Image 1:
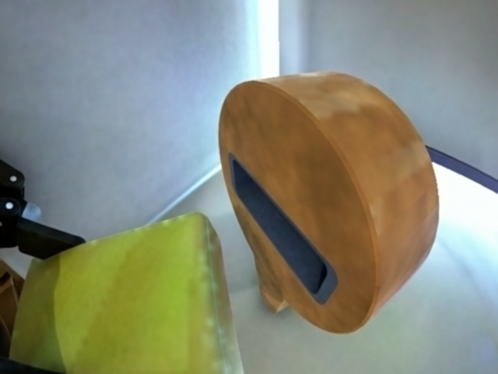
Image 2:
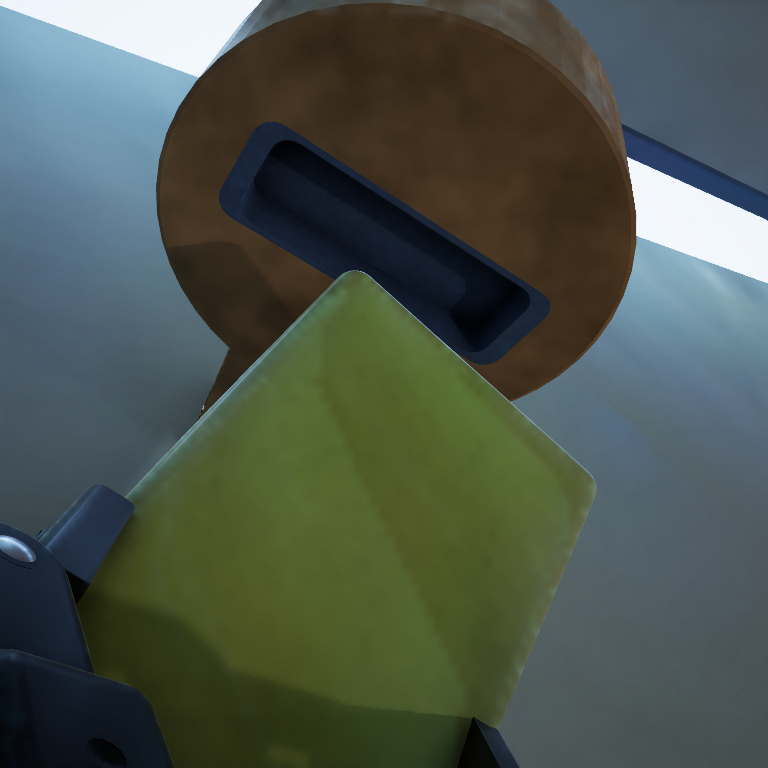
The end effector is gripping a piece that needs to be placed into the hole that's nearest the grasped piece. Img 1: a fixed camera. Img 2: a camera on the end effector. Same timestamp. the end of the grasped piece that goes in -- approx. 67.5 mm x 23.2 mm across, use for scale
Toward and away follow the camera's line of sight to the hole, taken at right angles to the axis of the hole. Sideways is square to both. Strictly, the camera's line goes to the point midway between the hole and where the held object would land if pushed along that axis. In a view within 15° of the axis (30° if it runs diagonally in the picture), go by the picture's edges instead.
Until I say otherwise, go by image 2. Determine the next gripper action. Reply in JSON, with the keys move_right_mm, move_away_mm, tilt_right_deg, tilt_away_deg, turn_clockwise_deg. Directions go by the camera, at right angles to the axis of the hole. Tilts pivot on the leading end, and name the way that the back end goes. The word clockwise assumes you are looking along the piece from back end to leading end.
{"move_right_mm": -19.5, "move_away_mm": -10.0, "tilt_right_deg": 20, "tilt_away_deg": -1, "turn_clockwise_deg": 1}
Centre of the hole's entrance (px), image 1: [269, 220]
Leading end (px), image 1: [224, 299]
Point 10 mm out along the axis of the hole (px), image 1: [248, 230]
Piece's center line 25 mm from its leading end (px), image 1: [158, 311]
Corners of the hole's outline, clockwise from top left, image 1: [232, 156], [330, 268], [314, 297], [236, 192]
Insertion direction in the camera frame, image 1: [0.88, -0.34, 0.32]
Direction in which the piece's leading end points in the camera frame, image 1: [0.96, -0.29, 0.00]
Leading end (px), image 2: [455, 393]
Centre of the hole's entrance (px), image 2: [388, 256]
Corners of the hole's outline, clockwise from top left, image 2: [281, 131], [538, 298], [475, 357], [233, 212]
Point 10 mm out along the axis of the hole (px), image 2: [381, 282]
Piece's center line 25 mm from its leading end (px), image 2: [401, 475]
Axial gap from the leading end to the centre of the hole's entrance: 30.4 mm
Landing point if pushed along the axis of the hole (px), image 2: [465, 304]
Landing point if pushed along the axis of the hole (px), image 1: [301, 259]
